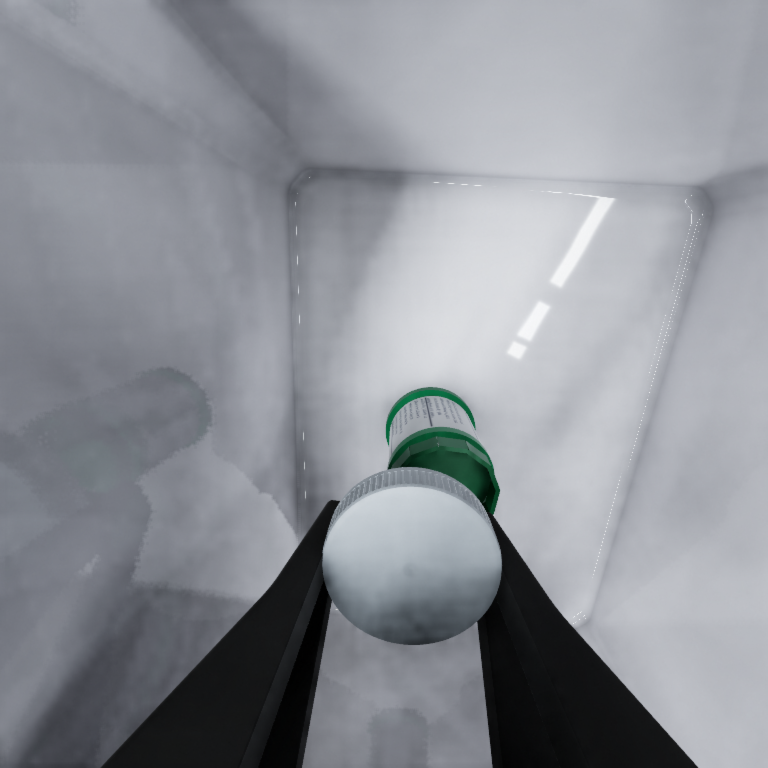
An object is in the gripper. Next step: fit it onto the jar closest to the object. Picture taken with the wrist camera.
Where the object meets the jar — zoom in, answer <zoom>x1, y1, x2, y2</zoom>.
<zoom>300, 320, 610, 630</zoom>
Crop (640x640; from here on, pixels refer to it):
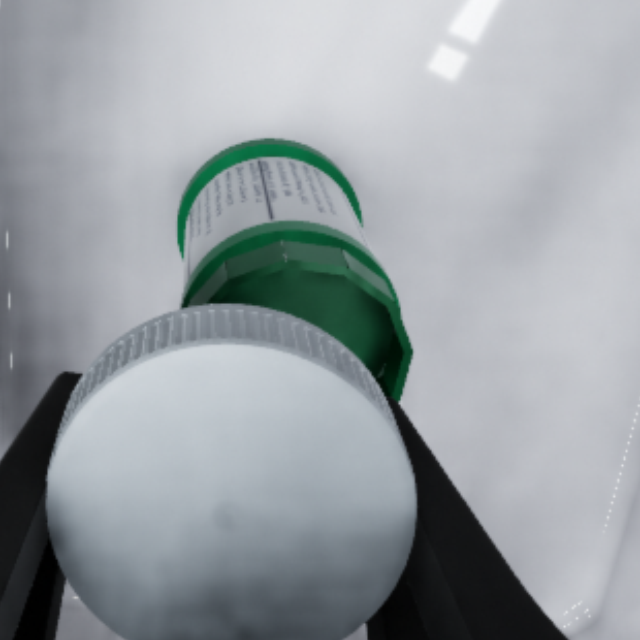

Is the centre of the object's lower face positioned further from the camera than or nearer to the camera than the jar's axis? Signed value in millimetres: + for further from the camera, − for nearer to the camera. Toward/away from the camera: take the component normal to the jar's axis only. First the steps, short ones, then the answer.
Leading end at [227, 463], jar at [296, 362]
Gap along the axis ≈ 25.2 mm
Pushed straight on, it lands at [221, 342]
Its miss has a component of 27.6 px nearer to the camera
Scale that way ≈ 5.64 px/mm
Offset = 27.6 / 5.64 = 4.9 mm
Answer: -4.9

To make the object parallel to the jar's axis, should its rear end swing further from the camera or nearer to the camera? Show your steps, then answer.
If it were straight, the object would be seen about 42° from end-on
It's seen about 35° from end-on
Its rear end leans 42 - 35 = 7° nearer to the camera, so its leading end points further from the camera
Answer: further

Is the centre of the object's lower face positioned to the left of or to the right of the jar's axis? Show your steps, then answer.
Leading end at [227, 463], jar at [296, 362]
Gap along the axis ≈ 25.2 mm
Pushed straight on, it lands at [221, 342]
Its miss has a component of 72.0 px to the left
Scale that way ≈ 6.58 px/mm
Offset = 72.0 / 6.58 = 10.9 mm
Answer: left
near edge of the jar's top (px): [284, 259]
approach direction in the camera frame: [0.03, -0.31, 0.95]
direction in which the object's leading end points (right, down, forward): [0.05, -0.19, 0.98]
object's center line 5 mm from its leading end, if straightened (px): [228, 495]
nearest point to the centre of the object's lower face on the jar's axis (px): [321, 487]
